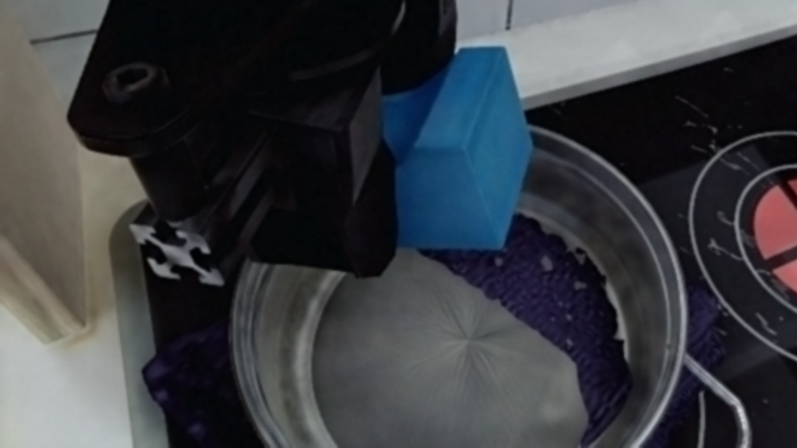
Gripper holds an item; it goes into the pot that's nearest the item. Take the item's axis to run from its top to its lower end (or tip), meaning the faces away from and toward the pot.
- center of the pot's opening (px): [472, 284]
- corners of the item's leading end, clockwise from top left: [281, 147], [534, 146], [503, 251], [218, 245]
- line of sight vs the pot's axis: 28°
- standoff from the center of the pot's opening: 15.2 mm
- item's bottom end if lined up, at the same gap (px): [475, 249]
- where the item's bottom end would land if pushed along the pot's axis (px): [384, 231]
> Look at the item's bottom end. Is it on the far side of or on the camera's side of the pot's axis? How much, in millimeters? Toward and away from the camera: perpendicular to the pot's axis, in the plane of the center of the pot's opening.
14.8 mm to the far side
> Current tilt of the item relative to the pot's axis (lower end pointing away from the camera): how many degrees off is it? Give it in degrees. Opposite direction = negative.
-11
